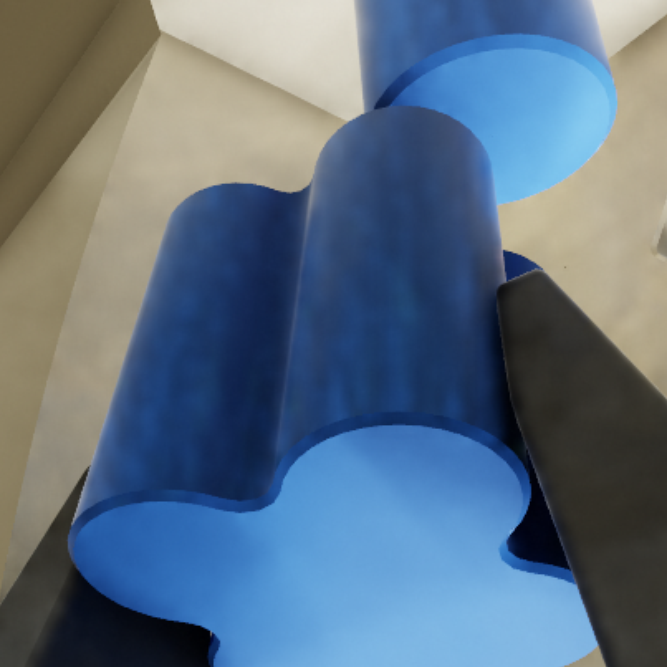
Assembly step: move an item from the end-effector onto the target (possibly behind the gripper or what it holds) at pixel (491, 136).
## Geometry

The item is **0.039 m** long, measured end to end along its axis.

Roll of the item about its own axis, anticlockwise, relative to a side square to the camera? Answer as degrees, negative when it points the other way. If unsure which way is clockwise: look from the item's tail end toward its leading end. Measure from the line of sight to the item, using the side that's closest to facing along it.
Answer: 31
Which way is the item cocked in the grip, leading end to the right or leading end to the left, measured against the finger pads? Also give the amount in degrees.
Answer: Right, 4°
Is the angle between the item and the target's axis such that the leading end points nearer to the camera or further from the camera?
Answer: Further
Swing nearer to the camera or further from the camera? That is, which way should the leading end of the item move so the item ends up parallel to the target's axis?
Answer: Nearer
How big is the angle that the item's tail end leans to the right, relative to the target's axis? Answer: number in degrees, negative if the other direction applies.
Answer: -3
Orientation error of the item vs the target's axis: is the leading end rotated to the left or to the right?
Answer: Right
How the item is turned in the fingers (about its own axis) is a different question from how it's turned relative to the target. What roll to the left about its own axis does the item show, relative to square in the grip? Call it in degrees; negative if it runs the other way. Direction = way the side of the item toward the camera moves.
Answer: -1
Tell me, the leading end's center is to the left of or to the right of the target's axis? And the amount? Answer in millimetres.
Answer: Left, 16 mm
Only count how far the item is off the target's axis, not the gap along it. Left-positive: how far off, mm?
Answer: 16 mm
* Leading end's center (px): [365, 279]
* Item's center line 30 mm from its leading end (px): [353, 502]
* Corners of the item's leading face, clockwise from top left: [129, 220], [447, 70], [581, 334], [307, 426]
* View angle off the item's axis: 40°
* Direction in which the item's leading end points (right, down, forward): [0.04, -0.70, 0.72]
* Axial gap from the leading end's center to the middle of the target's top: 17 mm
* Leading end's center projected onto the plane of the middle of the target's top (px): [354, 160]
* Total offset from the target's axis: 16 mm
